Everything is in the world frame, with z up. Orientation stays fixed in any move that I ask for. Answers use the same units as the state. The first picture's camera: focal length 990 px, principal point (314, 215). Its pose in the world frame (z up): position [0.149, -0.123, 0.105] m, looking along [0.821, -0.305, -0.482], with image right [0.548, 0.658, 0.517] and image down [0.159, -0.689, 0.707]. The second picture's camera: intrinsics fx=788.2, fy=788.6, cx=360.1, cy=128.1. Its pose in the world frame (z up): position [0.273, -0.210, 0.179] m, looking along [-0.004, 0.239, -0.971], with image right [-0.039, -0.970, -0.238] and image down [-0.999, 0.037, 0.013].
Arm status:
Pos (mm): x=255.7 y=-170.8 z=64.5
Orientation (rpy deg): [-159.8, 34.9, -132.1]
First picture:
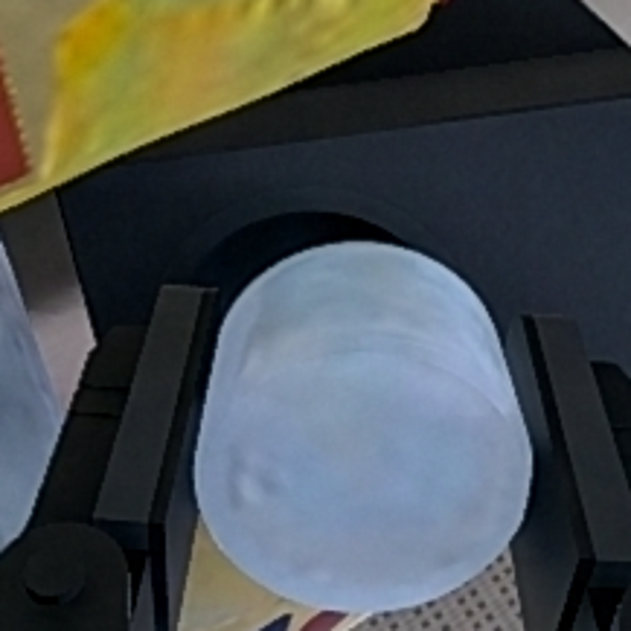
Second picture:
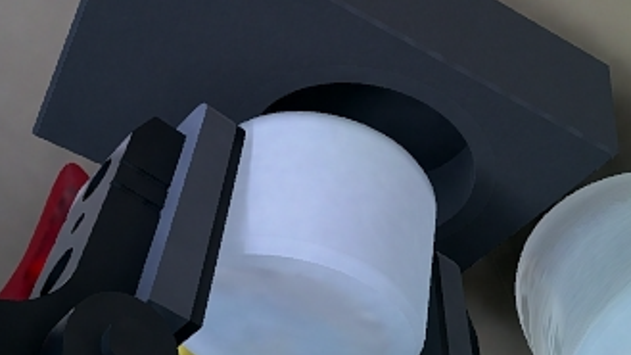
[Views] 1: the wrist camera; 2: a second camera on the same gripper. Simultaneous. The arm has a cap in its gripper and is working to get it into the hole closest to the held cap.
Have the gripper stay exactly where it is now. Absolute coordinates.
x=255.7 y=-170.8 z=64.5
